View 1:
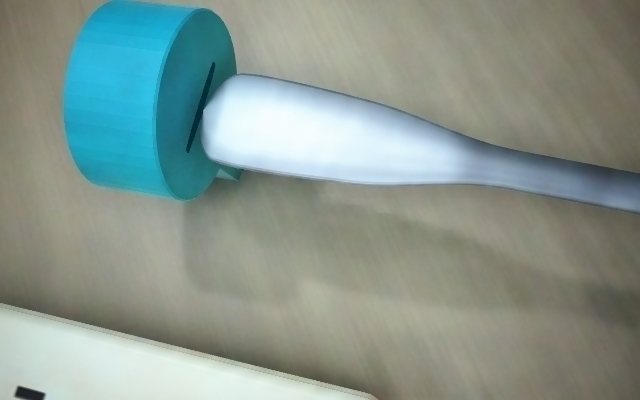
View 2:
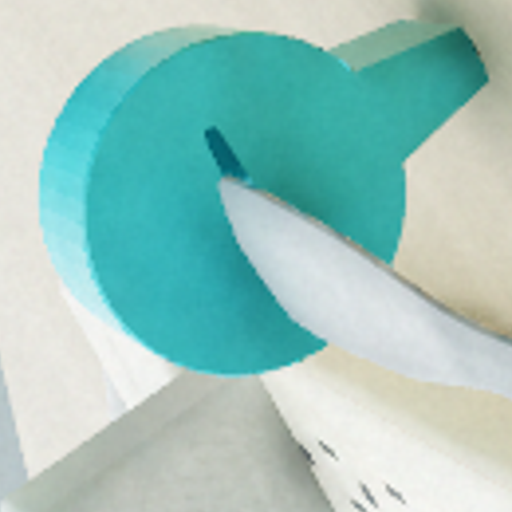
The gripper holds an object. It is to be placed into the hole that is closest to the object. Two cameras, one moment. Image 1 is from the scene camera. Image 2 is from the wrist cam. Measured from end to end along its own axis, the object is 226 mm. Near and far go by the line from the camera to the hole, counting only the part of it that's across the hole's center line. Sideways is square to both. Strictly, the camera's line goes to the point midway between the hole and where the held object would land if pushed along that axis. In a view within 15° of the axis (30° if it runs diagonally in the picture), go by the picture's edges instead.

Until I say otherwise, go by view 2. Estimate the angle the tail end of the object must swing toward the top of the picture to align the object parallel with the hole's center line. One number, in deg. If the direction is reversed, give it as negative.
+1
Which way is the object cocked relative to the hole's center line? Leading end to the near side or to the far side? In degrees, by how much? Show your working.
If it were straight, the object would be seen about 22° from end-on
It's seen about 26° from end-on
Its tail end leans 26 - 22 = 4° to the far side, so its leading end points to the near side
Final answer: near side, 4°
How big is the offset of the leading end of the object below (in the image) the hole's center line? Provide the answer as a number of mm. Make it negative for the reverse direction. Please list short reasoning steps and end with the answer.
Leading end at [244, 240], hole at [251, 204]
Gap along the axis ≈ 3.0 mm
Pushed straight in, it lands at [236, 237]
Its miss has a component of 36.4 px toward the bottom of the picture
Scale that way ≈ 7.89 px/mm
Offset = 36.4 / 7.89 = 4.6 mm
Final answer: +4.6
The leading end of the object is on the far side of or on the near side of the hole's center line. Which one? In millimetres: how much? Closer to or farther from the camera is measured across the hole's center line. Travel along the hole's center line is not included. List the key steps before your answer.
View 2: leading end at [244, 240], hole at [251, 204]
View 1: leading end at [204, 111], hole at [201, 106]
Let g be the gap along the axis, d the offset away from view 2's camera, and s the offset downward in view 2
s ≈ 4.6 mm
In view 2 it looks 0.7 mm out along the axis: 0.37 g + 0.93 d - 0.02 s = 0.7
In view 1 it looks 0.9 mm out along the axis: 0.91 g + 0.1 d - 0.39 s = 0.9
Solving: g = 3.0 mm, d = -0.3 mm
Final answer: near side, 0.3 mm
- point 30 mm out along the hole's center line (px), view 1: [325, 124]
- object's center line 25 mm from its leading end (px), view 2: [329, 277]
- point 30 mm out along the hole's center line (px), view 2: [341, 235]
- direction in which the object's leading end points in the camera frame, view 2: [-0.51, -0.03, 0.86]
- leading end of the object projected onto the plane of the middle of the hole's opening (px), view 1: [192, 109]
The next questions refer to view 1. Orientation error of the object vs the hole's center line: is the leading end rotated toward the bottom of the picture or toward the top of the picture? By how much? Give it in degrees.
up, 4°
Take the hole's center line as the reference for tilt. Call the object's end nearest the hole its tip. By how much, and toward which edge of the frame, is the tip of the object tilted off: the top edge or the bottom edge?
4° toward the top edge
